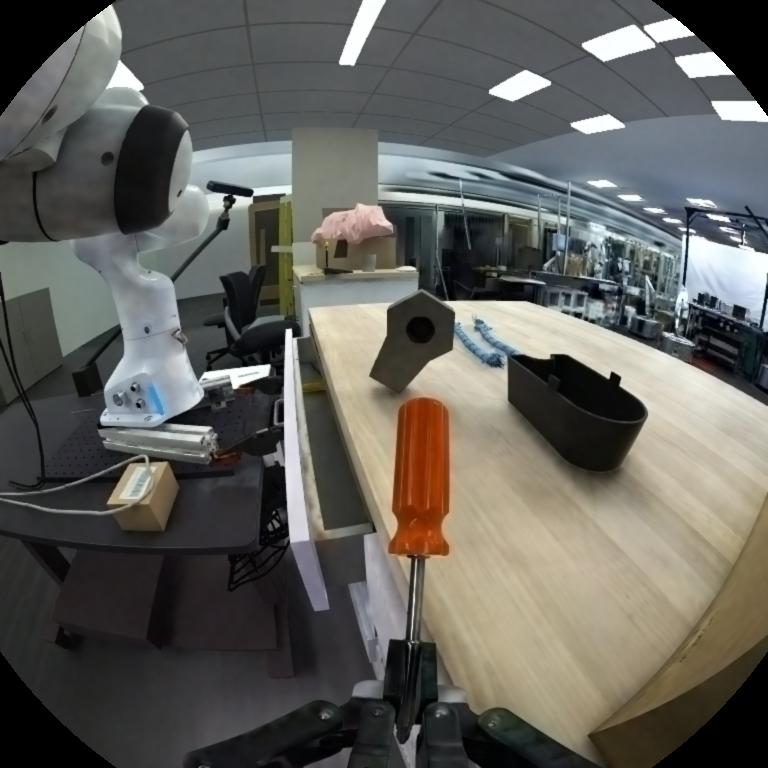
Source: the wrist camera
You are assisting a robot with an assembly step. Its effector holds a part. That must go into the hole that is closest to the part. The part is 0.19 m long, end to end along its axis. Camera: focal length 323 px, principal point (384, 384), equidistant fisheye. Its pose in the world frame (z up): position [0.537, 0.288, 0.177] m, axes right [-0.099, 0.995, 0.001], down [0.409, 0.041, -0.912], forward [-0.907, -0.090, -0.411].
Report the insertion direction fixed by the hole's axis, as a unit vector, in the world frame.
[-1.00, 0.01, 0.00]

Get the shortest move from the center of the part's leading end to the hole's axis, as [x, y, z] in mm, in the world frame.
[0.0, -2.3, -3.7]

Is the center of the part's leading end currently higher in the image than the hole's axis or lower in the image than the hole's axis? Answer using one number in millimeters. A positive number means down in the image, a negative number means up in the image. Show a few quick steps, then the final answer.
Leading end at (423, 406), hole at (420, 330)
Gap along the axis ≈ 192.2 mm
Pushed straight in, it lands at (422, 327)
Its miss has a component of 3.1 px up in the image
Scale that way ≈ 0.84 px/mm
Offset = 3.1 / 0.84 = 3.7 mm
Answer: -3.7

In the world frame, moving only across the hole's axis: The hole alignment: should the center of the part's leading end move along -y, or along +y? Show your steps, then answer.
Move right ≈ -2.3 mm, along [0.01, 1.00, 0.00]
Move down in the image ≈ 3.7 mm, along [0.00, 0.00, -1.00]
y: -2.3 × 1.0 + 3.7 × 0.0 = -2.3 mm
Answer: -y

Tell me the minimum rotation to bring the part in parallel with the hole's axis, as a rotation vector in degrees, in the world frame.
[0, -32, -1]

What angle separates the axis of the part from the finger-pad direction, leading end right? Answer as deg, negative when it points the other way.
-1

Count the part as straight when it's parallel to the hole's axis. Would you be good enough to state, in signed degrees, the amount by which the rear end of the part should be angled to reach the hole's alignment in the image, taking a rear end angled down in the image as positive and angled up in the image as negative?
-32°

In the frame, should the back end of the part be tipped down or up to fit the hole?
up

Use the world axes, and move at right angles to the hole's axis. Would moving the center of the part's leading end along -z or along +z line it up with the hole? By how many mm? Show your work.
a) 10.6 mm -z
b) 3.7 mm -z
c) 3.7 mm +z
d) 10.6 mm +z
Move right ≈ -2.3 mm, along [0.01, 1.00, 0.00]
Move down in the image ≈ 3.7 mm, along [0.00, 0.00, -1.00]
z: -2.3 × 0.0 + 3.7 × -1.0 = -3.7 mm
Answer: b
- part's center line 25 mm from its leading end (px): (422, 445)
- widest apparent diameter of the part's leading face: 44 px
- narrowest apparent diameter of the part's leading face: 22 px
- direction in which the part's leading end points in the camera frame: [0.08, -0.83, 0.56]
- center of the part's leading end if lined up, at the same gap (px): (419, 412)
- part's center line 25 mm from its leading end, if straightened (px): (423, 429)
